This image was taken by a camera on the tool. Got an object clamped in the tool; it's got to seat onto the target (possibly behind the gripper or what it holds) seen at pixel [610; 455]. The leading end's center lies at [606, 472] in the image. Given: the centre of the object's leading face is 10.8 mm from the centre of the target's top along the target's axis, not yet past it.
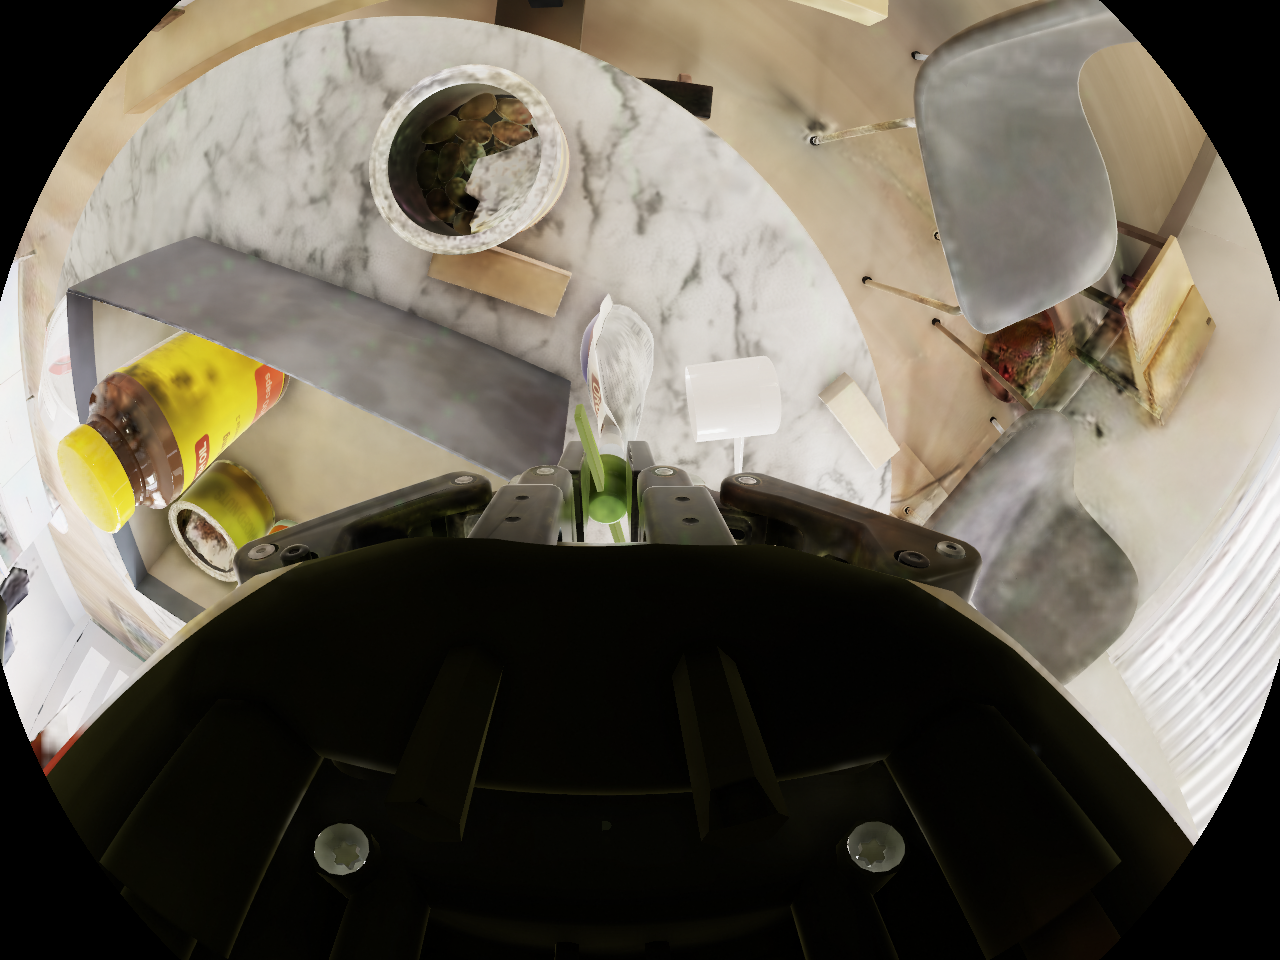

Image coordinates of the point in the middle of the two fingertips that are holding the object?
[606, 471]
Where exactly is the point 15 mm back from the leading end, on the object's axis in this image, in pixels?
[605, 499]
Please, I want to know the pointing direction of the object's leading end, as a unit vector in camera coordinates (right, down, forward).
[-0.04, -0.58, 0.82]
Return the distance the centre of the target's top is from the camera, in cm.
16.7 cm
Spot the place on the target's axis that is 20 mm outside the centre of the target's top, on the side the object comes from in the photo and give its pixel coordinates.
[611, 487]
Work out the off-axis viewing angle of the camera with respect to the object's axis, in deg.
34
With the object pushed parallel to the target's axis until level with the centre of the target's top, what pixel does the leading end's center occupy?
[606, 455]
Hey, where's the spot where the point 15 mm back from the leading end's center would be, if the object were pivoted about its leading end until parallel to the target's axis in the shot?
[606, 498]
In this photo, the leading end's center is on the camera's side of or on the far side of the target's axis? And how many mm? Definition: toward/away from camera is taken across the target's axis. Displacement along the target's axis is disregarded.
0.2 mm to the far side
